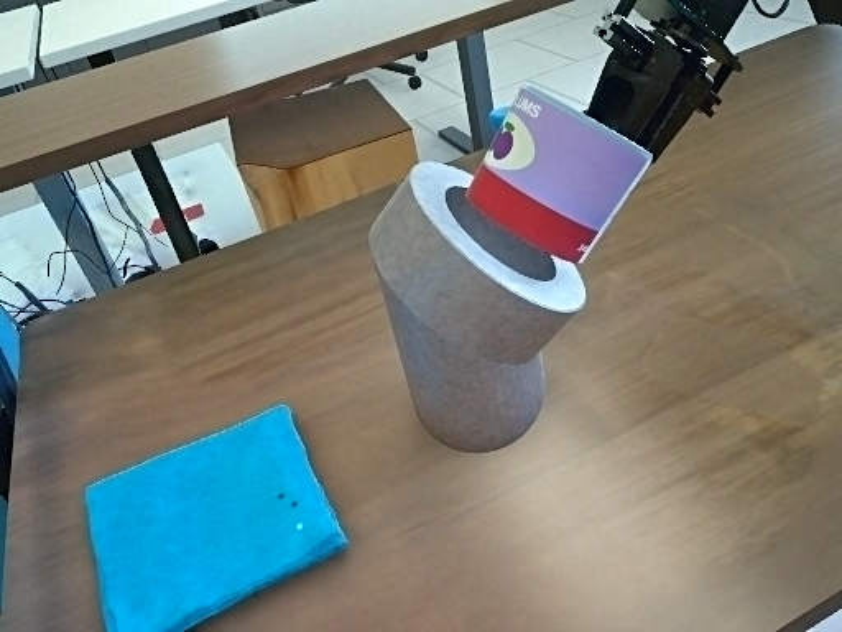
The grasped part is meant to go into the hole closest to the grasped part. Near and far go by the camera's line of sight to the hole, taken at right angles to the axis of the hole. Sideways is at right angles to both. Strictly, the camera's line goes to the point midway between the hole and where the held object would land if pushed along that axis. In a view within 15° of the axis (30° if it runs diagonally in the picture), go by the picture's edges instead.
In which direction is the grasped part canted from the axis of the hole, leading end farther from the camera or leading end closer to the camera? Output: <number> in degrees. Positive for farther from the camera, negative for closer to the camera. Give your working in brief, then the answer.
If it were straight, the grasped part would be seen about 72° from end-on
It's seen about 81° from end-on
Its back end leans 81 - 72 = 9° farther from the camera, so its leading end points closer to the camera
Answer: -9

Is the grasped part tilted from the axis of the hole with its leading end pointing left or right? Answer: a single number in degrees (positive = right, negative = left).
9

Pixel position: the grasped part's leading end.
(523, 228)

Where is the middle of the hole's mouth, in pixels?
(501, 232)

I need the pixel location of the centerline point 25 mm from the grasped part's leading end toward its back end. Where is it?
(551, 180)

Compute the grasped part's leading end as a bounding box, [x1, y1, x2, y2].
[464, 193, 582, 264]

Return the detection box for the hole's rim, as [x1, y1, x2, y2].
[445, 186, 556, 281]

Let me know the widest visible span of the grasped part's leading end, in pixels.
135

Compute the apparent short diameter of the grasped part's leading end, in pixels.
21

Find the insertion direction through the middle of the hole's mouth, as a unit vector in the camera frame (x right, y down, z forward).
[-0.55, 0.68, 0.47]

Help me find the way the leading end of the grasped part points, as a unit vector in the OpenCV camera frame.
[-0.47, 0.82, 0.32]

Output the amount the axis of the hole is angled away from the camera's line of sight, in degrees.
71

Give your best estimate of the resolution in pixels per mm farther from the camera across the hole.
0.7

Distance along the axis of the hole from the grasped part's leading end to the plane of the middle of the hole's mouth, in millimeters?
8.3 mm

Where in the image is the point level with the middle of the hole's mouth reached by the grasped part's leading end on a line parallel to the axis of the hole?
(512, 241)
